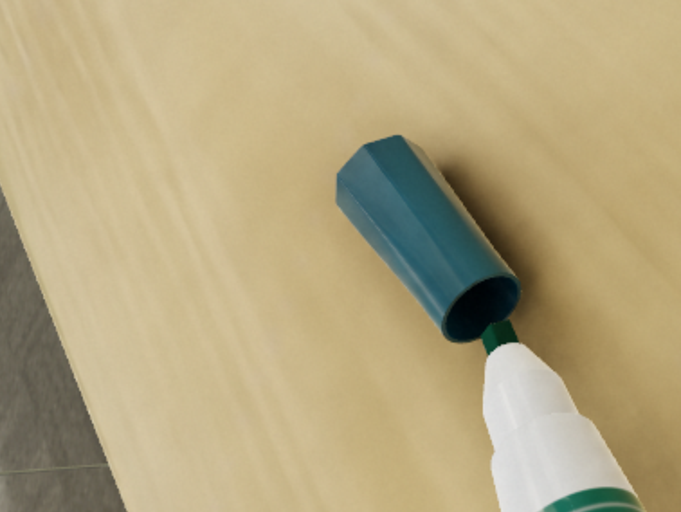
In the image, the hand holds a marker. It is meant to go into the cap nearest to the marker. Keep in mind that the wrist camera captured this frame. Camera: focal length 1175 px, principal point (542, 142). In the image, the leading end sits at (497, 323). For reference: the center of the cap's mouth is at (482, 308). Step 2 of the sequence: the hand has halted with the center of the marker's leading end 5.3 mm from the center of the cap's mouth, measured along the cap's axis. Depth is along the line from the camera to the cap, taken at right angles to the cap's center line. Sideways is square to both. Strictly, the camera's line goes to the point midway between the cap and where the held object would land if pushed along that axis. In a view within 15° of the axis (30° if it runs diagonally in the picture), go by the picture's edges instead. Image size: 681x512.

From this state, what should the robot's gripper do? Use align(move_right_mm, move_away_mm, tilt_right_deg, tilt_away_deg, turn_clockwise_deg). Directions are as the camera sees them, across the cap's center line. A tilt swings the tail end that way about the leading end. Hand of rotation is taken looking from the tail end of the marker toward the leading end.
align(-0.5, 2.5, 12, 10, 0)
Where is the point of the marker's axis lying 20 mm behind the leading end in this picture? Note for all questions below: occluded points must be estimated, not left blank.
(539, 425)
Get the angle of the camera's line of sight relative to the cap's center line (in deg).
57
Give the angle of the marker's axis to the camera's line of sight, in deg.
49
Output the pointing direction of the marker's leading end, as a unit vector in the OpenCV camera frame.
[-0.32, -0.59, 0.74]
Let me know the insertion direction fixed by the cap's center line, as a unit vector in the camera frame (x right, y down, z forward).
[-0.55, -0.58, 0.60]
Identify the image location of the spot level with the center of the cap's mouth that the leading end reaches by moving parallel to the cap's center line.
(479, 299)
